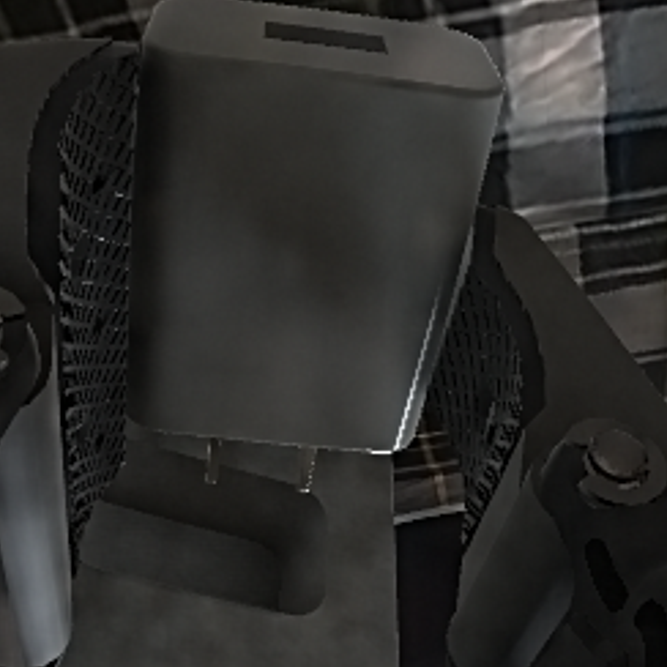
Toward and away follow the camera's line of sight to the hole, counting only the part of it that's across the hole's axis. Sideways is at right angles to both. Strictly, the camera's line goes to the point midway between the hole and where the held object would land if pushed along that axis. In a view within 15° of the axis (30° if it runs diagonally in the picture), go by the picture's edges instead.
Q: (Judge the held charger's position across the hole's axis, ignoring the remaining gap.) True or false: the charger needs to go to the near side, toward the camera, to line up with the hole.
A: True
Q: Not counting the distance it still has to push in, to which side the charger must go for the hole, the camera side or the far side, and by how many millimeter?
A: To the camera side, 5.6 mm.
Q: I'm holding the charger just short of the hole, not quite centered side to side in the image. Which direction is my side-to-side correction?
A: Leftward.
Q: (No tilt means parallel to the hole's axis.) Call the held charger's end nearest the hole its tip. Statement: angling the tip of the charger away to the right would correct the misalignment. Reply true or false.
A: false
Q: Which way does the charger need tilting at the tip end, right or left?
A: Left
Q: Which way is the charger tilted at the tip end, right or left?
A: Right
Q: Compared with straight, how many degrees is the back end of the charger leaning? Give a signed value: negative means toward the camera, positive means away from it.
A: +4°
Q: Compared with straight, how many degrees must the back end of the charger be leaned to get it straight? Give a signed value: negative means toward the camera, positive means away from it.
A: -4°
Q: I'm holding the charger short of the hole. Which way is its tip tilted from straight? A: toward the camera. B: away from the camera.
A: A
